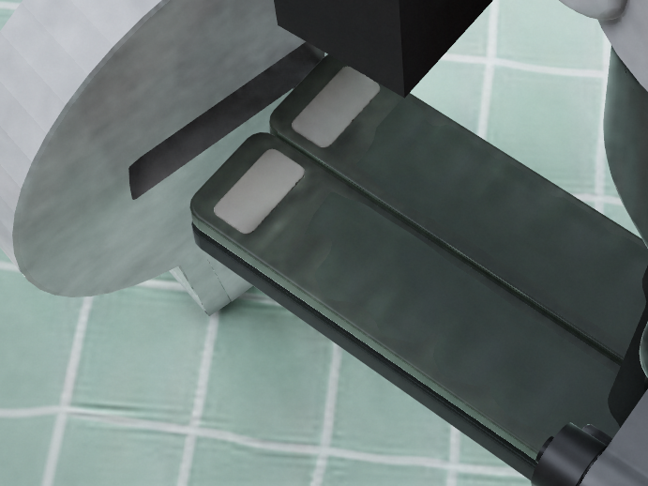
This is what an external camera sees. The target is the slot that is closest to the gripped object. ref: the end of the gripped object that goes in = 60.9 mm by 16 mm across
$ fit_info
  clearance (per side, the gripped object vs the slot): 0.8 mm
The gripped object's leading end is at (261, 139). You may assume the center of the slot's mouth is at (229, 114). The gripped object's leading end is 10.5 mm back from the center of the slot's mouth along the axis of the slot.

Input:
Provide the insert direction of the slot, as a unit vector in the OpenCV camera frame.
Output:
[-0.65, -0.68, 0.34]

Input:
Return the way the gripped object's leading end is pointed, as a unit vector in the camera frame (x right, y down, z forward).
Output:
[-0.79, -0.53, 0.30]

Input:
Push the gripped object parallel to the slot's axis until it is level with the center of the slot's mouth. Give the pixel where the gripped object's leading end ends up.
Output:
(234, 111)

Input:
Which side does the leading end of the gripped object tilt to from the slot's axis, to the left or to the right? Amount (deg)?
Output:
left, 12.1°

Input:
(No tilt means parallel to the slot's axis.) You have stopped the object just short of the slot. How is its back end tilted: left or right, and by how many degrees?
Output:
Right, 12.1°

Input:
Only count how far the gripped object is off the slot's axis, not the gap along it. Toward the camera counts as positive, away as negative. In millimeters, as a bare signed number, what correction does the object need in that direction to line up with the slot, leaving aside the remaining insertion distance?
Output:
1
